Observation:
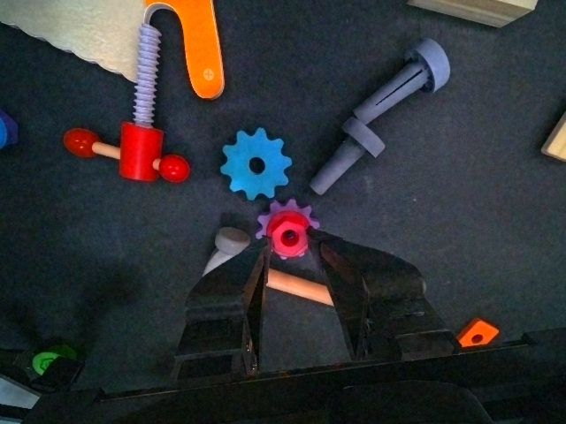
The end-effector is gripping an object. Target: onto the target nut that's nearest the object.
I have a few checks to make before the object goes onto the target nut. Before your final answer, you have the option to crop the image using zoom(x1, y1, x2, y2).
zoom(230, 190, 330, 290)
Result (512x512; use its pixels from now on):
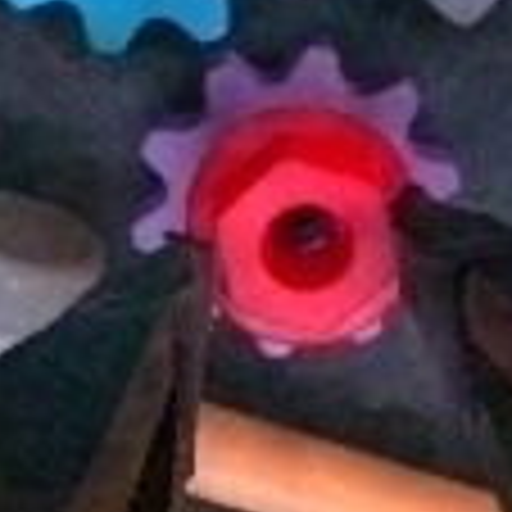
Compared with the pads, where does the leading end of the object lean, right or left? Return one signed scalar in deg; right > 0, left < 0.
0
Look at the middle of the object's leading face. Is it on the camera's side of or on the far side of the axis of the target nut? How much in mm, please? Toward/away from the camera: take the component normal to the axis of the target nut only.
camera's side, 5.2 mm
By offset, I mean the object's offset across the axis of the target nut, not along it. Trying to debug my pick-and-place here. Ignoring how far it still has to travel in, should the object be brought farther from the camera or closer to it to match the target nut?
Farther
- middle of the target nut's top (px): (305, 245)
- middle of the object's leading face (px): (300, 213)
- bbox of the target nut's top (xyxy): [191, 135, 421, 347]
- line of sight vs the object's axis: 22°
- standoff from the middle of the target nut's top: 0.1 mm
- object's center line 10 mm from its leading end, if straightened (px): (305, 240)
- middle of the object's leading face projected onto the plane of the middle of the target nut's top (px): (300, 213)
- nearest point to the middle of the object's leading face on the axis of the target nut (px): (306, 245)
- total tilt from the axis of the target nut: 0°
